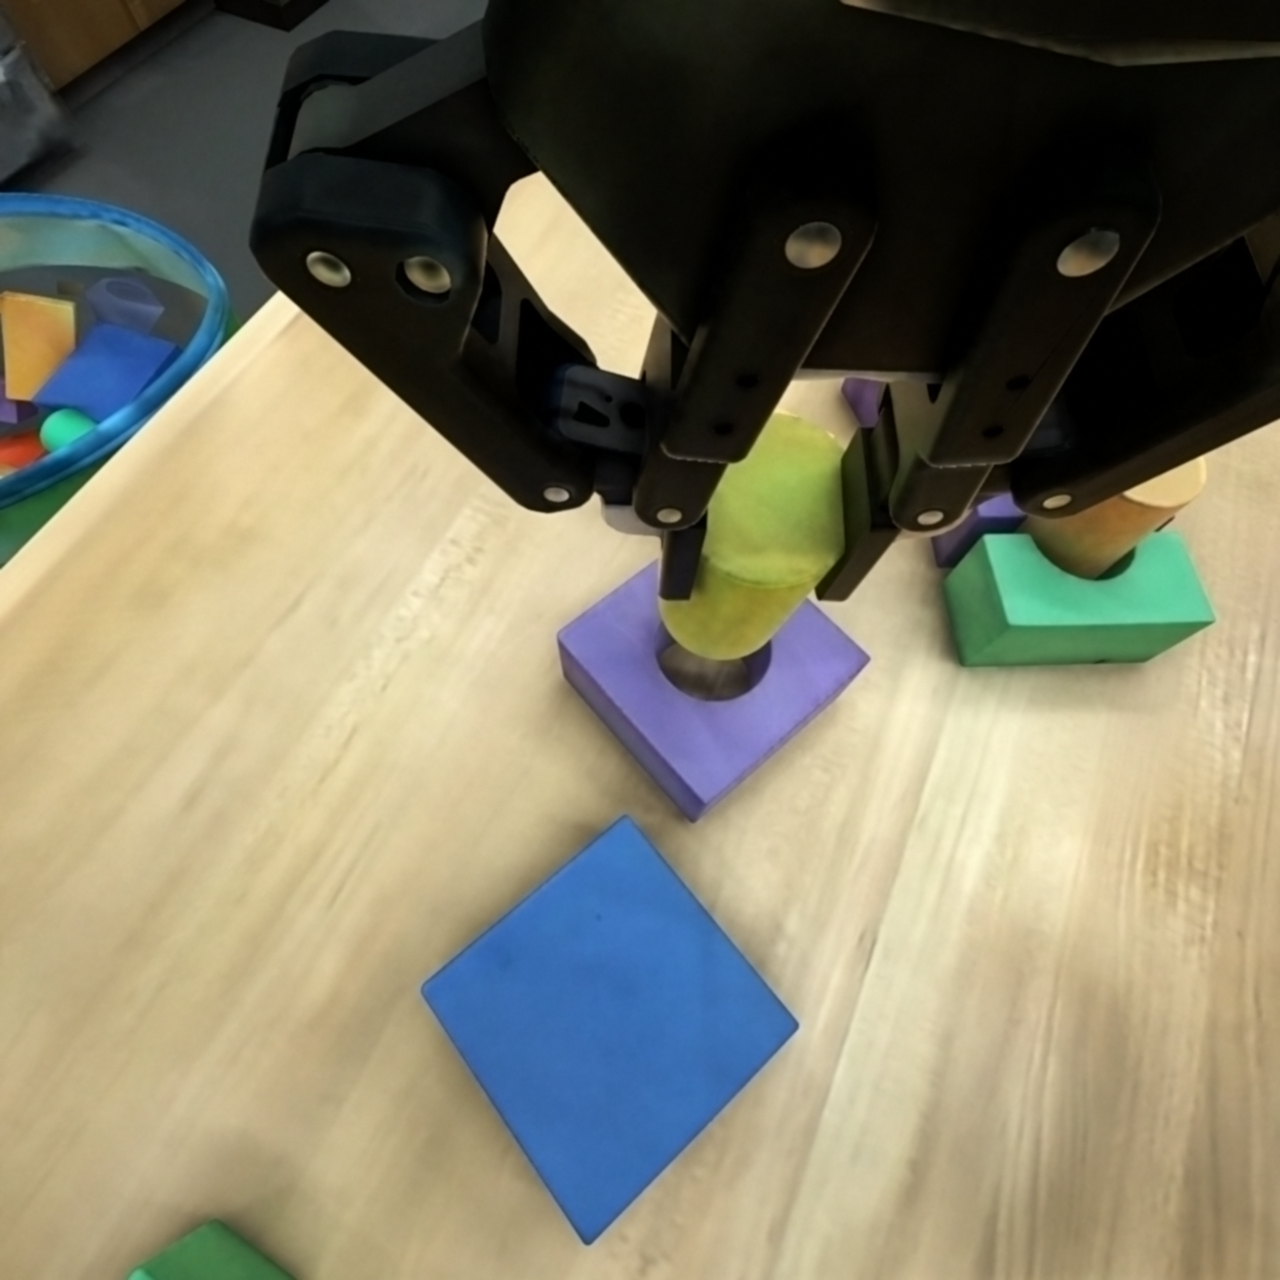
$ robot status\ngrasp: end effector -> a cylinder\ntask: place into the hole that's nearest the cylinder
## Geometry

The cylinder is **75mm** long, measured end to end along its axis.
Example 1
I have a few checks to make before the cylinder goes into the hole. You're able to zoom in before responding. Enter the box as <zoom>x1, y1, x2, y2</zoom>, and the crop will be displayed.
<zoom>370, 320, 860, 810</zoom>
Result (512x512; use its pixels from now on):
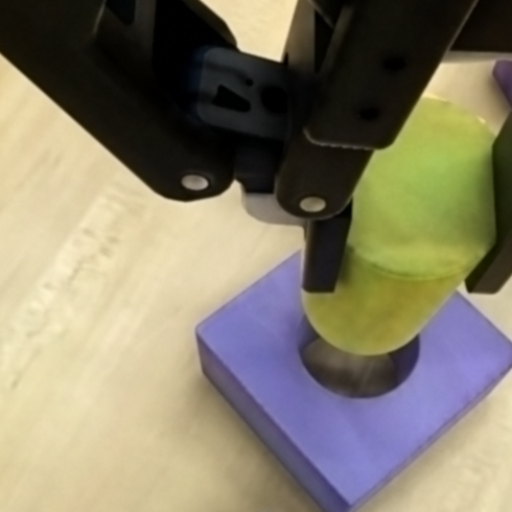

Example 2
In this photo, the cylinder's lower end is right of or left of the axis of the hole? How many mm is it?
1.9 mm left

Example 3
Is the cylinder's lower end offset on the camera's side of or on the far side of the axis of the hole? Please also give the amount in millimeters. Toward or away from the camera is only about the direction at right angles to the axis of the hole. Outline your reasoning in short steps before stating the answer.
Leading end at (366, 291), hole at (358, 340)
Gap along the axis ≈ 25.0 mm
Pushed straight in, it lands at (356, 327)
Its miss has a component of 12.0 px away from the camera
Scale that way ≈ 2.82 px/mm
Offset = 12.0 / 2.82 = 4.3 mm
So: 4.3 mm to the far side

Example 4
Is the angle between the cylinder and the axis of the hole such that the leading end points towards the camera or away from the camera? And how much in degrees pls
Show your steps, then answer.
If it were straight, the cylinder would be seen about 29° from end-on
It's seen about 18° from end-on
Its upper end leans 29 - 18 = 11° towards the camera, so its leading end points away from the camera
So: 11 degrees away
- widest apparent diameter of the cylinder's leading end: 131 px
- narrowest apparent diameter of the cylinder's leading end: 125 px
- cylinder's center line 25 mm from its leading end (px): (379, 265)
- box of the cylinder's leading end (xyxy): [301, 229, 431, 355]
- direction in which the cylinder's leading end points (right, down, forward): [-0.02, 0.22, 0.98]
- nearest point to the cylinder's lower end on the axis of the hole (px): (369, 305)
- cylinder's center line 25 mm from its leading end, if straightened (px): (379, 247)
